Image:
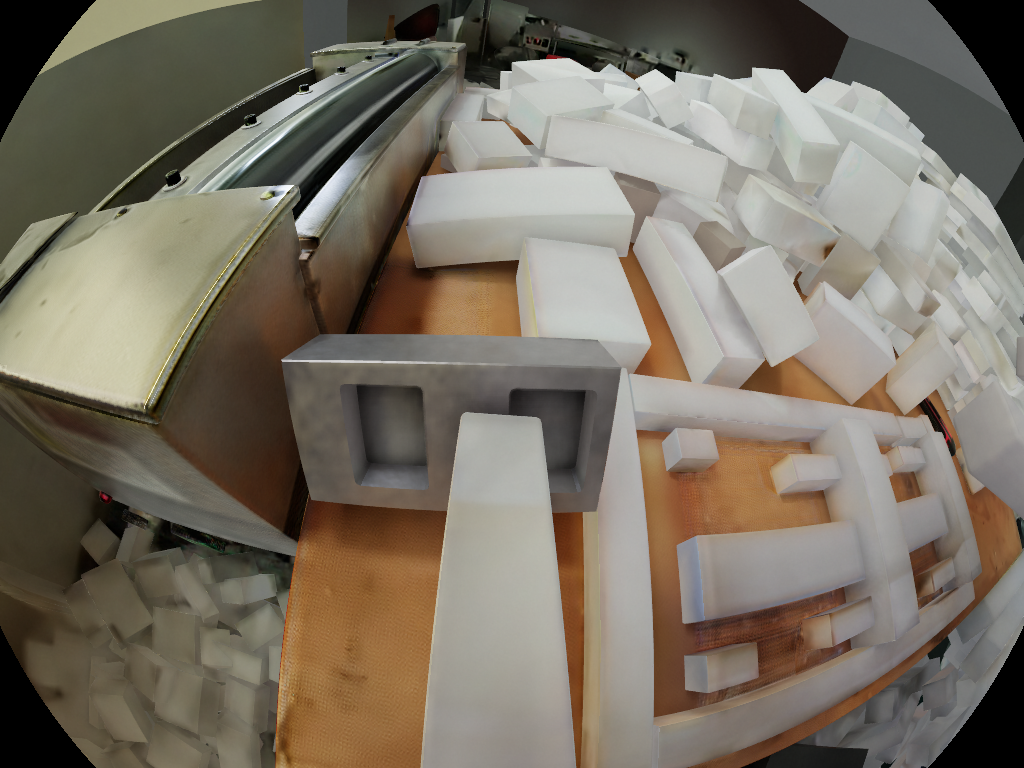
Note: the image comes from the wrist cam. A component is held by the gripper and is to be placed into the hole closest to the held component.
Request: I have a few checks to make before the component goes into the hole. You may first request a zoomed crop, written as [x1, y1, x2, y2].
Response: [190, 238, 720, 768]
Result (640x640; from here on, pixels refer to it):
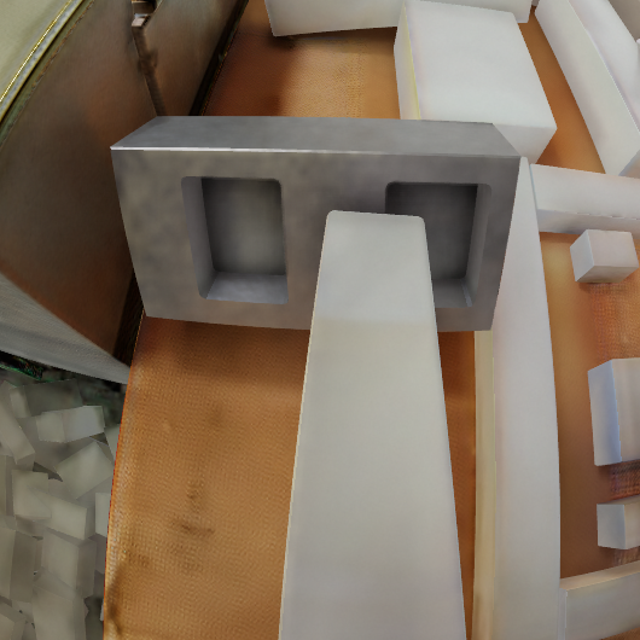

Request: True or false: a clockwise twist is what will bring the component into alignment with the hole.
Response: False

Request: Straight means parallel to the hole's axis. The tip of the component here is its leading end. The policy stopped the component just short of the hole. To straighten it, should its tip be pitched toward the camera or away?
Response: Its tip should be pitched away from the camera.

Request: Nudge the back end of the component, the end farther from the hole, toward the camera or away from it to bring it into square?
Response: Toward the camera

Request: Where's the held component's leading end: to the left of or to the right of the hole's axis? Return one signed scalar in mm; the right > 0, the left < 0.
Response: -21.6

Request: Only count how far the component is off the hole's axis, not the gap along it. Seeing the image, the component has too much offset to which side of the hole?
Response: The left

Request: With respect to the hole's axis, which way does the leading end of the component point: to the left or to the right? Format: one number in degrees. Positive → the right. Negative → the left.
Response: 2

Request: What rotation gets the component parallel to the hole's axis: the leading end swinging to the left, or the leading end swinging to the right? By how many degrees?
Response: left, 2 degrees

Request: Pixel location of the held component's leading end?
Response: [371, 264]

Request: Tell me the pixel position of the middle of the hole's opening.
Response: [434, 250]

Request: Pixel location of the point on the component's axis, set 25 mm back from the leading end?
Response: [370, 322]

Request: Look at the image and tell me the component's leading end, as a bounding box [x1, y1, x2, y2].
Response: [326, 207, 424, 310]

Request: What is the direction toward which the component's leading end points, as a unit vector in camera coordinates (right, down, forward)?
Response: [-0.01, -0.53, 0.85]

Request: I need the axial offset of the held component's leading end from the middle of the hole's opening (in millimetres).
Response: 6.0 mm

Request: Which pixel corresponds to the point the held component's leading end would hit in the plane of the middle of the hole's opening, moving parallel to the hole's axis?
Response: [371, 255]
